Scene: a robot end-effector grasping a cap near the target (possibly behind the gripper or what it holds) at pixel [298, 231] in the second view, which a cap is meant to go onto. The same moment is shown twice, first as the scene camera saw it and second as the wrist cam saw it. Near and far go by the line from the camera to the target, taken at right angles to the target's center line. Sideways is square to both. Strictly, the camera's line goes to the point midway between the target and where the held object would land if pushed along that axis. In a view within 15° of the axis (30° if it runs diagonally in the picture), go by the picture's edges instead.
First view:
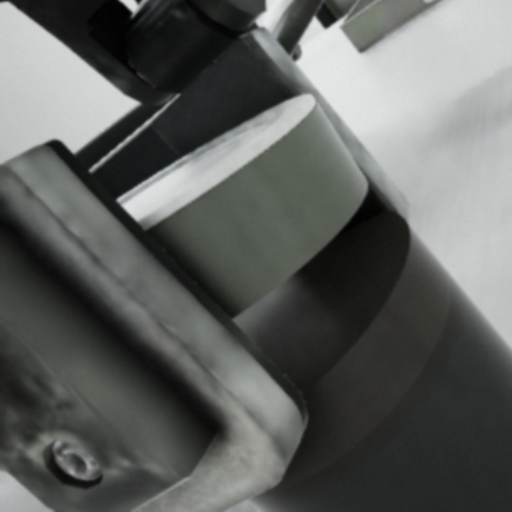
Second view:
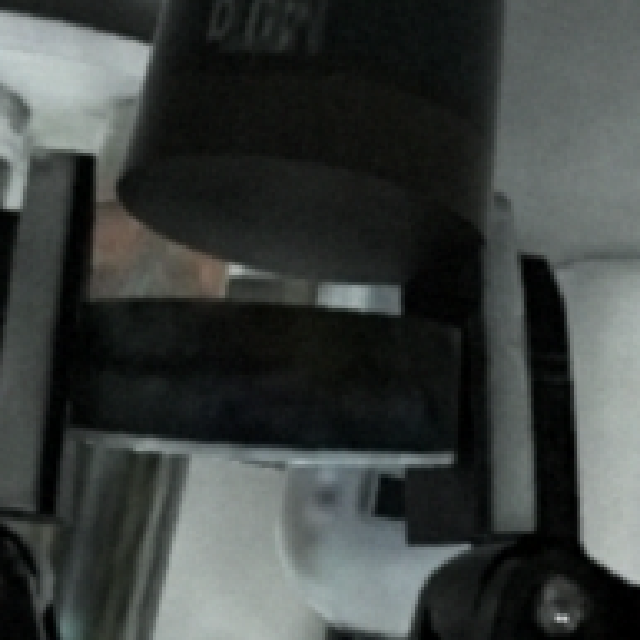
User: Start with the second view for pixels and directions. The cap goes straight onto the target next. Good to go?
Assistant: No. Swing the cap's tail end 7° left and 5° towards the camera, pivoting on its leading end. Move the cap 1.7 mm right. Then push it straight on.
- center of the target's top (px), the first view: (288, 314)
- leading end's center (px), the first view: (230, 265)
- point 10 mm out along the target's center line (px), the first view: (237, 263)
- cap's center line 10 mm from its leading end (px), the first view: (182, 200)
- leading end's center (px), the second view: (264, 327)
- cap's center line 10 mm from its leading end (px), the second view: (257, 423)
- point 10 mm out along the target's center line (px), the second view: (282, 322)
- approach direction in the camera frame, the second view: [0.19, -0.91, 0.37]
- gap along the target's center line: 10.9 mm
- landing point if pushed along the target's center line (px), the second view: (283, 229)
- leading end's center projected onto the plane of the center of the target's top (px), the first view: (286, 322)
